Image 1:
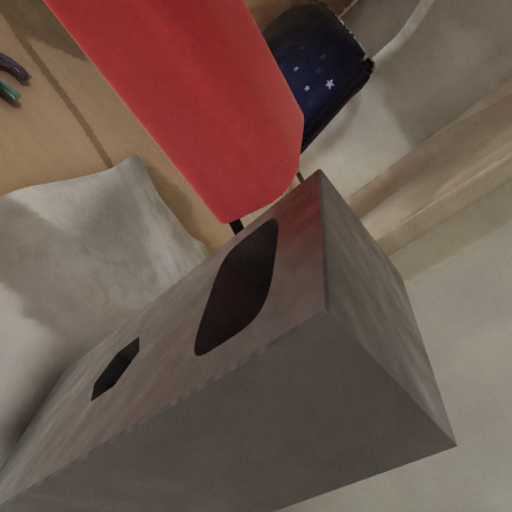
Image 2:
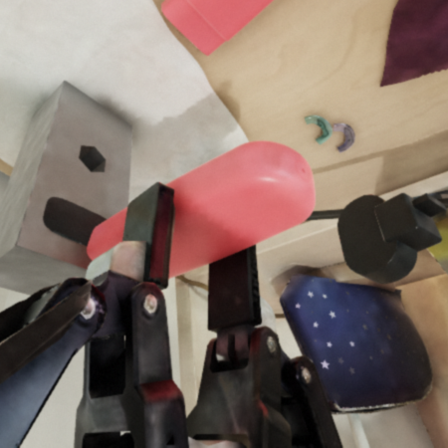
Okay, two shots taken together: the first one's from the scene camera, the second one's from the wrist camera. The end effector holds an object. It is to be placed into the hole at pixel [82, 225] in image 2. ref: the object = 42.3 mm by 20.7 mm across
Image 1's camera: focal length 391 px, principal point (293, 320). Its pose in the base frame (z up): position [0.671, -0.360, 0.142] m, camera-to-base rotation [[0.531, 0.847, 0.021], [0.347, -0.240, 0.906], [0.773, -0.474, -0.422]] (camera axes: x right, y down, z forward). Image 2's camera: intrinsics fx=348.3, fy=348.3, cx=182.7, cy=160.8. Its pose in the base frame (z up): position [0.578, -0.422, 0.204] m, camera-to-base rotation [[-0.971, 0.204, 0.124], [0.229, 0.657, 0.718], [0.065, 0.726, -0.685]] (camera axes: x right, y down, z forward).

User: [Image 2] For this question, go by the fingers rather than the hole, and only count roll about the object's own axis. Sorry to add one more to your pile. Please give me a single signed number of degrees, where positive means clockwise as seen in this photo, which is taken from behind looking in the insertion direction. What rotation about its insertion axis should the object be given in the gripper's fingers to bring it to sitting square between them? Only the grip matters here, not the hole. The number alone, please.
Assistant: -4
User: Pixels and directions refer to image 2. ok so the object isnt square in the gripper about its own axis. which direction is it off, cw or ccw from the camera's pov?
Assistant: cw
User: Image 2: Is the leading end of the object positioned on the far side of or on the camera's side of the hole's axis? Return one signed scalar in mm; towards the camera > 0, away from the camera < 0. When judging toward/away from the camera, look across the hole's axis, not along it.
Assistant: -2.7
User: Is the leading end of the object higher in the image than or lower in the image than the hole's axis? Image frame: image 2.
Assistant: lower
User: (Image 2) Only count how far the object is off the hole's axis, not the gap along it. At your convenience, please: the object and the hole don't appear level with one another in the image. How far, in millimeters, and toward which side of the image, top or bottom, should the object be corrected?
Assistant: Toward the top, 25.3 mm
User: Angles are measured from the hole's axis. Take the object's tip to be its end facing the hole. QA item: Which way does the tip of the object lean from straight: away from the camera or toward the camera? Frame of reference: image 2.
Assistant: The tip leans 12° away from the camera.
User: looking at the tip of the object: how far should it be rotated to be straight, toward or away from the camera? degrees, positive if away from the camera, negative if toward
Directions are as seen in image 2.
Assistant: -12°
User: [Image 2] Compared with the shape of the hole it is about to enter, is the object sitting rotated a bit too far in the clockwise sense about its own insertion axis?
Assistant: Yes
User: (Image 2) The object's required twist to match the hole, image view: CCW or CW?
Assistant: CCW
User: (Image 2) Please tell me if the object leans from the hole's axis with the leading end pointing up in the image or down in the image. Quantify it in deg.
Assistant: 1 degree up
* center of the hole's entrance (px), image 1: (240, 277)
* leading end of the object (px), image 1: (264, 162)
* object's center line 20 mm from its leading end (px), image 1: (210, 78)
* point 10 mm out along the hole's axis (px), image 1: (207, 246)
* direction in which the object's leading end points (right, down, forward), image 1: [0.49, 0.60, 0.63]
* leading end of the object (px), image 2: (125, 255)
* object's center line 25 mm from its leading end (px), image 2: (154, 241)
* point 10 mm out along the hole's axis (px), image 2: (93, 216)
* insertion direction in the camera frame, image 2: [-0.72, 0.51, 0.47]
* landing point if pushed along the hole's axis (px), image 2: (111, 264)
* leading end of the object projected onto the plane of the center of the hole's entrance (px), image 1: (295, 200)
